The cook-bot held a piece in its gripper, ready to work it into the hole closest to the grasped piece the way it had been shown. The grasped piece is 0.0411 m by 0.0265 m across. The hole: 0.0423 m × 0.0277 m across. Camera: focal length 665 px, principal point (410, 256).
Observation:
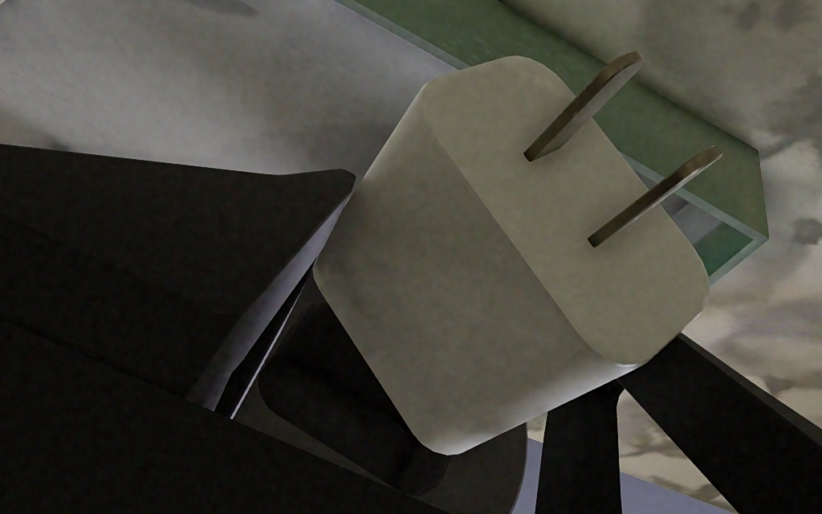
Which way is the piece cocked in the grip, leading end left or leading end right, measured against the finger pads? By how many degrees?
3° left

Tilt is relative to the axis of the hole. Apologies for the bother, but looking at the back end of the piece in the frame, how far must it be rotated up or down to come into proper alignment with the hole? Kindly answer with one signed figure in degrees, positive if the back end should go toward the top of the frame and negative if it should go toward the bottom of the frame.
+2°

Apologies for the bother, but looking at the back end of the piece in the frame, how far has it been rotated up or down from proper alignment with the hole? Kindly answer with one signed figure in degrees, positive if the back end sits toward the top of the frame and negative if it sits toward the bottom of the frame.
-2°

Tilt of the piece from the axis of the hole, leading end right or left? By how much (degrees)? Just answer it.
1° left

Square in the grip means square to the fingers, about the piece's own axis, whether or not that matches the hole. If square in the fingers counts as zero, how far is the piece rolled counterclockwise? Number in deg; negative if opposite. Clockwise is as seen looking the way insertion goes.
-35

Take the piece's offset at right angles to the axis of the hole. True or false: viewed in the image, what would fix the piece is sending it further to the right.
True

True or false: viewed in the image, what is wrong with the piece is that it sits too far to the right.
False

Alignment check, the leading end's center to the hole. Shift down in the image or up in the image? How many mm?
1.4 mm down

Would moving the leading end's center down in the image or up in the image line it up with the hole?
down

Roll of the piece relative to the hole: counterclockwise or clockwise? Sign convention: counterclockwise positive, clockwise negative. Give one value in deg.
-27

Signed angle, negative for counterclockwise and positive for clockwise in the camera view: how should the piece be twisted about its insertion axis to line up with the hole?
-27°

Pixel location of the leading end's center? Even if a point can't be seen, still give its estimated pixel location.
(421, 325)

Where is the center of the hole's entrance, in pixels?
(368, 394)

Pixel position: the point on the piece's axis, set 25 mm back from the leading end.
(498, 258)

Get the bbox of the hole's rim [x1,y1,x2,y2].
[259, 302, 465, 495]

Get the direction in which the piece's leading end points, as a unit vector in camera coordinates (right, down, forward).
[-0.42, 0.46, 0.79]

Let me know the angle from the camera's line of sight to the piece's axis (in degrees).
35

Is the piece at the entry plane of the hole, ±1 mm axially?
no

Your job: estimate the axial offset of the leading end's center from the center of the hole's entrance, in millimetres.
29.6

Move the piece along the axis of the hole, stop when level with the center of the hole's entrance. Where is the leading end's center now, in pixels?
(361, 386)

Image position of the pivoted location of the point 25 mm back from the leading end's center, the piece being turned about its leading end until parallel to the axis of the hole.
(495, 251)
